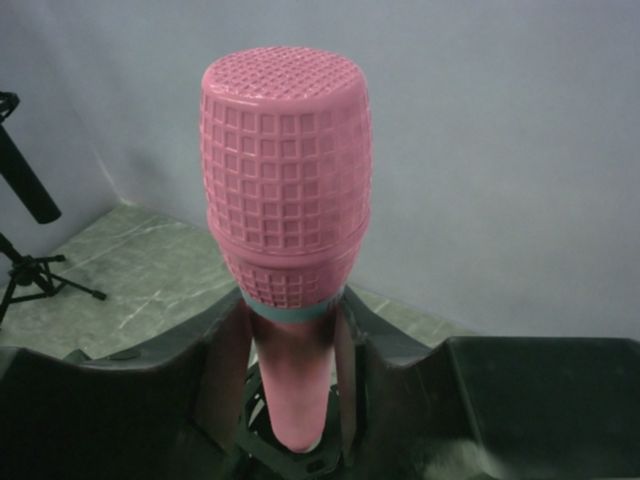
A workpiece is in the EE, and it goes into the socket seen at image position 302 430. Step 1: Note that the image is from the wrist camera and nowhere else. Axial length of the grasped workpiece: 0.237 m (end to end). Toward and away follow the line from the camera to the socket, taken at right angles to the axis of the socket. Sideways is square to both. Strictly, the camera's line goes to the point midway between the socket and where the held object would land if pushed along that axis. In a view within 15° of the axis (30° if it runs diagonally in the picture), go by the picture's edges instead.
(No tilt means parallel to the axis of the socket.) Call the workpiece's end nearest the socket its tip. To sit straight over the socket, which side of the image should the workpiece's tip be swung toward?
Right
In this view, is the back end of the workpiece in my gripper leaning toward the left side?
No
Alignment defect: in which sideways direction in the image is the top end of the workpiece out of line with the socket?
Right
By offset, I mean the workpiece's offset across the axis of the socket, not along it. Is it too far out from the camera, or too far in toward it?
Too far in toward the camera, 12.3 mm.
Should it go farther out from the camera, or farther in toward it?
Farther out from the camera, 12.3 mm.
